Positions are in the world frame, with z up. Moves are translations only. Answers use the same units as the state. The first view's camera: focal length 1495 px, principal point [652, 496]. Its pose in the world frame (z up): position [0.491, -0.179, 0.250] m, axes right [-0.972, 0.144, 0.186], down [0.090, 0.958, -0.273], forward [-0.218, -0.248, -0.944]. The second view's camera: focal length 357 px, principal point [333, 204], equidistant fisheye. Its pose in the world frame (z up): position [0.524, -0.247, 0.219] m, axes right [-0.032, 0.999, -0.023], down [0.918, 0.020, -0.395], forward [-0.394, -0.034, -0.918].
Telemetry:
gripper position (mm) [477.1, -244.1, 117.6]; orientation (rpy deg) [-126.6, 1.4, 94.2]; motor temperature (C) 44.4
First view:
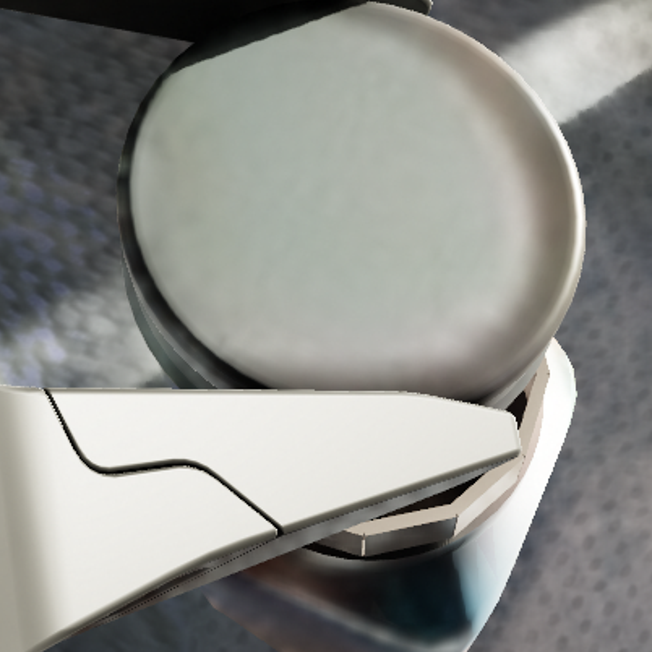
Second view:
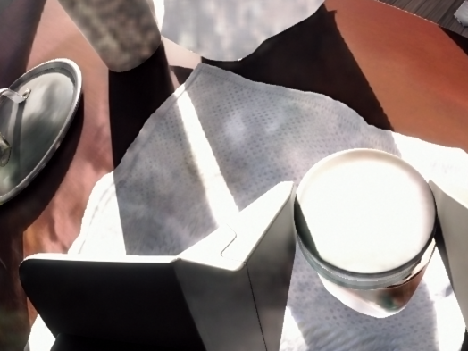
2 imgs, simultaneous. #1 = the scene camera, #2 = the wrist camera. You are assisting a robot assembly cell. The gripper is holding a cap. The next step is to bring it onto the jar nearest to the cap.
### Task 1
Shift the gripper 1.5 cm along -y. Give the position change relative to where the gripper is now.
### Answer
[0.0, -15.0, 0.0]

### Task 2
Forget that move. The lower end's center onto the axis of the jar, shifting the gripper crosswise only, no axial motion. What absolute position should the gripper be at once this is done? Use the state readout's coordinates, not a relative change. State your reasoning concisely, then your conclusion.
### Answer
Now at [477.1, -244.1, 117.6]
Move by [-1.5, 7.9, 0.0]
x: 477.1 - 1.5 = 475.6
y: -244.1 + 7.9 = -236.2
z: 117.6 + 0.0 = 117.6
So: [475.6, -236.2, 117.6]
